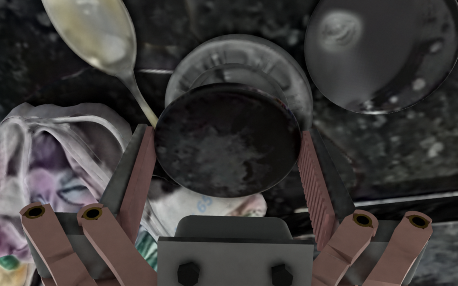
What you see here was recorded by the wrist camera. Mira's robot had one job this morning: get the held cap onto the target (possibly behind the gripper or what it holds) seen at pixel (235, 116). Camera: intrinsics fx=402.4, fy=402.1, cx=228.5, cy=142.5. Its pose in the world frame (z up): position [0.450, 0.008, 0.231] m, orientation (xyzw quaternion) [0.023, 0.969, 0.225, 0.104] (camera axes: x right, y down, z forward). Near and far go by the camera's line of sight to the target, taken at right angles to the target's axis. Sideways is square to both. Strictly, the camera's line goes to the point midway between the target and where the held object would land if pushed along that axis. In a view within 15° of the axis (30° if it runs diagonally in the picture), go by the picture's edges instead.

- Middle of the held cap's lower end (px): (227,144)
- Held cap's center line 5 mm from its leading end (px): (227,150)
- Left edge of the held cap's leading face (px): (155,125)
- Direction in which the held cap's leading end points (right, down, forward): [0.01, -0.65, 0.76]
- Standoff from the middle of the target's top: 18 mm
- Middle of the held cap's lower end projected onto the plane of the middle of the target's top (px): (234,128)
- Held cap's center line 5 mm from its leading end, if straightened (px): (225,148)
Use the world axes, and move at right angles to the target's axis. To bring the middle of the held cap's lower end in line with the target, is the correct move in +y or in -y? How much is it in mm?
-y, 7 mm
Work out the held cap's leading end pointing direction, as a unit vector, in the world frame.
[0.16, -0.25, -0.95]
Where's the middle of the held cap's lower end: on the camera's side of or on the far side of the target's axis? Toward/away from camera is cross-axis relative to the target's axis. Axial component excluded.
Far side
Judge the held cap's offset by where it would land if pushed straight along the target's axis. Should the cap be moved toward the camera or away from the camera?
toward the camera
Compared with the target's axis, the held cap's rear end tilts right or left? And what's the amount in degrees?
Right, 15°
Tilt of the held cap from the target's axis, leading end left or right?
Left
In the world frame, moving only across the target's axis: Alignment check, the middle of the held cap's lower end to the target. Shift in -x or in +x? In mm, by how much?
-x, 1 mm
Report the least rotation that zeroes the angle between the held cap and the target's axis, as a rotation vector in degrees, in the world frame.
[15, 9, 0]
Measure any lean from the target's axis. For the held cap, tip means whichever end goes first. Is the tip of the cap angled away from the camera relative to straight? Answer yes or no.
no
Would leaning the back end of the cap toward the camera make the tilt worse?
No
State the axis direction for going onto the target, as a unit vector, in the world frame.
[0.00, 0.00, -1.00]
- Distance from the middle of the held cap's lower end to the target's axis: 7 mm
